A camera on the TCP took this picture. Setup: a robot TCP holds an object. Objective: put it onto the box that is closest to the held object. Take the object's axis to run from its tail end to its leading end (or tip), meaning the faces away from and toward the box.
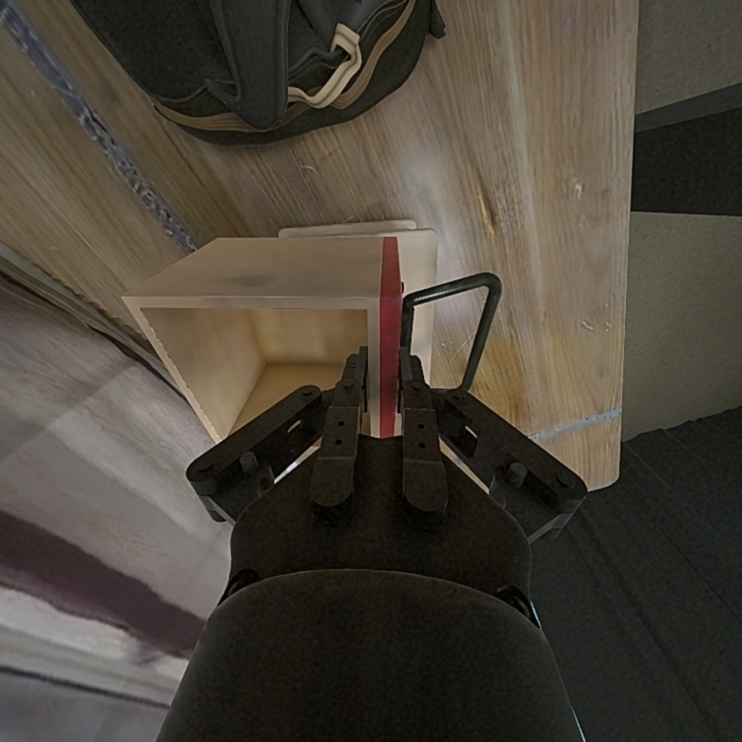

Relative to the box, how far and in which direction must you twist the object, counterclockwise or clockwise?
Twist it 3° counterclockwise.
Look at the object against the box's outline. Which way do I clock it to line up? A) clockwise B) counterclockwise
B
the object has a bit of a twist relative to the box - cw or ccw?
cw
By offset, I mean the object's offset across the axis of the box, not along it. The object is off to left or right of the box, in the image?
Left
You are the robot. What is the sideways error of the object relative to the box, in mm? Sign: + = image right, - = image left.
-28.5 mm
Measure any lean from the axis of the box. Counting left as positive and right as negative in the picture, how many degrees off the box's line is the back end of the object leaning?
2°
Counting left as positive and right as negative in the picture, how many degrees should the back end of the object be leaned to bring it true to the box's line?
-2°
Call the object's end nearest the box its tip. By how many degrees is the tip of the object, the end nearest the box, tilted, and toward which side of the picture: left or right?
2° to the right
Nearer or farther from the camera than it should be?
nearer
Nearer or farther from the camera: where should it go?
farther
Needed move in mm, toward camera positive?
-13.5 mm
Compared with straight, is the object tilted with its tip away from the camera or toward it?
It's tilted with its tip toward the camera.
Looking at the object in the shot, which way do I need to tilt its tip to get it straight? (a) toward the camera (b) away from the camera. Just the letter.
b
